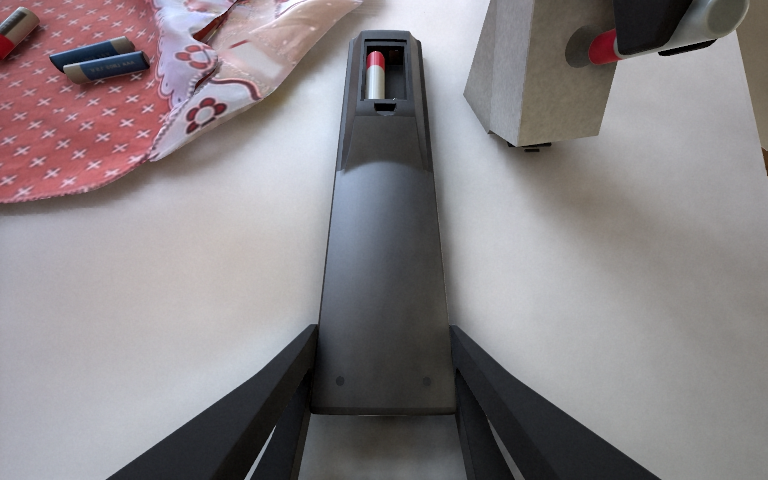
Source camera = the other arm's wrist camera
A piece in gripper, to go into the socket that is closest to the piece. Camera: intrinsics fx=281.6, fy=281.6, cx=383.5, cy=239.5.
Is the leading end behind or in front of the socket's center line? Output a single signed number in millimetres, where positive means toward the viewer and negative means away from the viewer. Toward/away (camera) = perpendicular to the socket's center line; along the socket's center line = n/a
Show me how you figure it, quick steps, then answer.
Leading end at (599, 49), socket at (584, 46)
Gap along the axis ≈ 0.4 mm
Pushed straight in, it lands at (599, 49)
Its miss has a component of 16.0 px away from the viewer
Scale that way ≈ 2.66 px/mm
Offset = 16.0 / 2.66 = 6.0 mm
So: -6.0
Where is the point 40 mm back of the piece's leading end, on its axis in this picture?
(709, 17)
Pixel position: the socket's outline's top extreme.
(590, 23)
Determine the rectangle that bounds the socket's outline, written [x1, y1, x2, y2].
[565, 23, 603, 68]
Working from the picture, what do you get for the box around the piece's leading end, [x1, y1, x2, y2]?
[585, 33, 613, 65]
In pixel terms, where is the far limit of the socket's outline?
(602, 45)
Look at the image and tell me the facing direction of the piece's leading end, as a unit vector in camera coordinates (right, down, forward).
[0.01, -0.41, 0.91]
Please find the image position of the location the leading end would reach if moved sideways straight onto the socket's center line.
(584, 46)
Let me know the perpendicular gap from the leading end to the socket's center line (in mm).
6.1 mm
